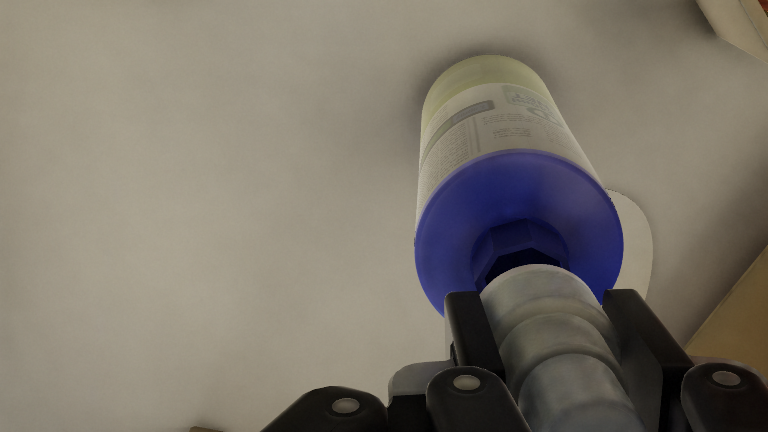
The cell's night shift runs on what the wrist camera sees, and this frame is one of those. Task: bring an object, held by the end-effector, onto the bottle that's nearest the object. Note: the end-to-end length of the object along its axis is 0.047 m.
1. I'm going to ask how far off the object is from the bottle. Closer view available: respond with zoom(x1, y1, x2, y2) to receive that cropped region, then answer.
zoom(360, 142, 650, 432)
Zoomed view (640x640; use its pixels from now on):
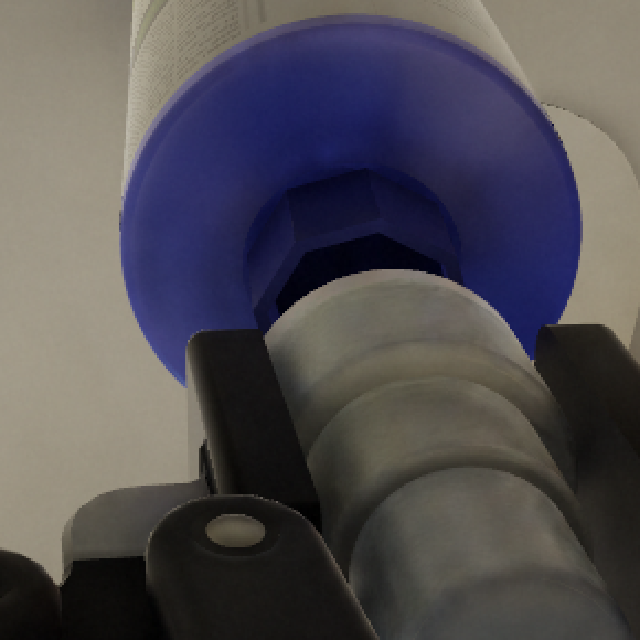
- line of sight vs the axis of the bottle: 27°
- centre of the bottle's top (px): (364,321)
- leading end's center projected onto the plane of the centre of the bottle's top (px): (370,343)
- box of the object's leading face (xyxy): [240, 268, 529, 537]
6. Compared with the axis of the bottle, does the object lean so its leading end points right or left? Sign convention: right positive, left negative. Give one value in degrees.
-5
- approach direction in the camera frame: [0.05, -0.37, 0.93]
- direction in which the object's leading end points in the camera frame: [-0.01, -0.28, 0.96]
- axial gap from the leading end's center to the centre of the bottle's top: 12.6 mm
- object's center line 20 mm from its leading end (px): (428,501)
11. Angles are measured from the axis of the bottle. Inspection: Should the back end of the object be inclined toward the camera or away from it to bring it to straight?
The back end should be inclined 5° away from the camera.
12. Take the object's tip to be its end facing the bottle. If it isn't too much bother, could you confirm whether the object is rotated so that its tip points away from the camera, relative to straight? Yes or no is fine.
Yes
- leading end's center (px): (384,405)
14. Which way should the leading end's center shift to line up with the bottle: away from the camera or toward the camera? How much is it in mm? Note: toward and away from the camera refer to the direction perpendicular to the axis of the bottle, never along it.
toward, 2.5 mm
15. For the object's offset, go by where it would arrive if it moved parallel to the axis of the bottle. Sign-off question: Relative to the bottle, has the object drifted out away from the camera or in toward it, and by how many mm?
Out away from the camera, 2.5 mm
